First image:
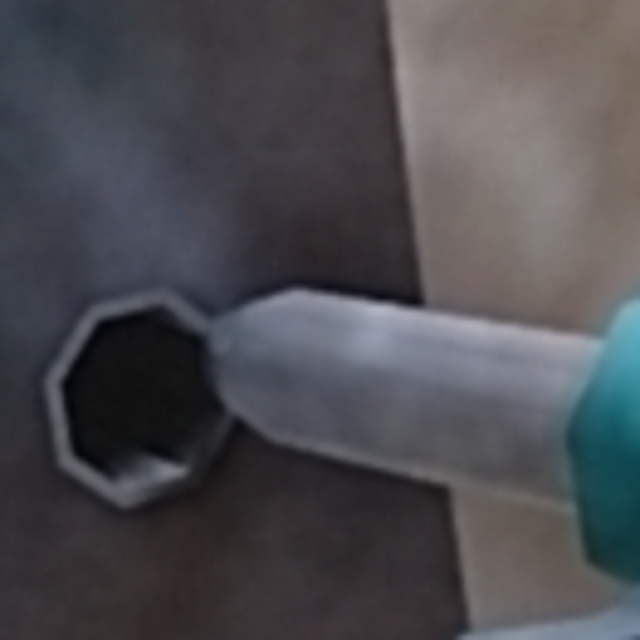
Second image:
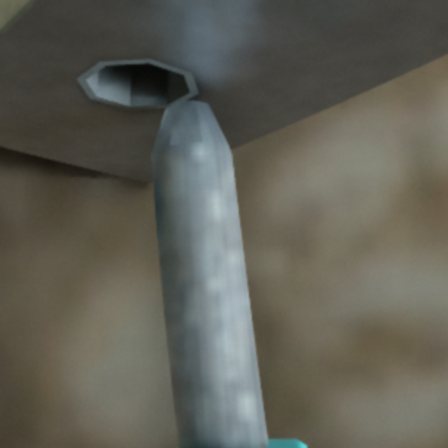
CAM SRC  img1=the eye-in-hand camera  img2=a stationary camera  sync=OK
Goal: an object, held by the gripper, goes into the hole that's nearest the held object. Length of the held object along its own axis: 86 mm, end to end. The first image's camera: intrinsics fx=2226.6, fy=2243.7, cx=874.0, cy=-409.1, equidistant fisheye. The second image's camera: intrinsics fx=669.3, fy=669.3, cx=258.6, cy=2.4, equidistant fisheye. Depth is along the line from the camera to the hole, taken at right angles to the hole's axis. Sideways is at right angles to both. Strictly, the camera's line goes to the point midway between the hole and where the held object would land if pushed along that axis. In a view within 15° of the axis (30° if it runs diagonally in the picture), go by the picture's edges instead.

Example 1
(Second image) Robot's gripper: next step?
Swing the object's tail end 5° to the left, pivoting on its leading end. Move the object 6 mm to the left and 2 mm toward the viewer. Then guide it straight in.
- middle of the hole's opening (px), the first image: [144, 398]
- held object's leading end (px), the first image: [229, 353]
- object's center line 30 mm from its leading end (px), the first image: [544, 418]
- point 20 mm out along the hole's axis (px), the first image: [312, 466]
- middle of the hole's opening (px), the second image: [138, 86]
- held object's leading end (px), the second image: [187, 107]
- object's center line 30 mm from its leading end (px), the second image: [214, 362]
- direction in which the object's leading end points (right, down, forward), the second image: [-0.12, -0.86, 0.50]
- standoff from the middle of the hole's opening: 2 mm
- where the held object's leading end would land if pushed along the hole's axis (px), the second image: [188, 93]
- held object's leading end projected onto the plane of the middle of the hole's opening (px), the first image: [215, 348]
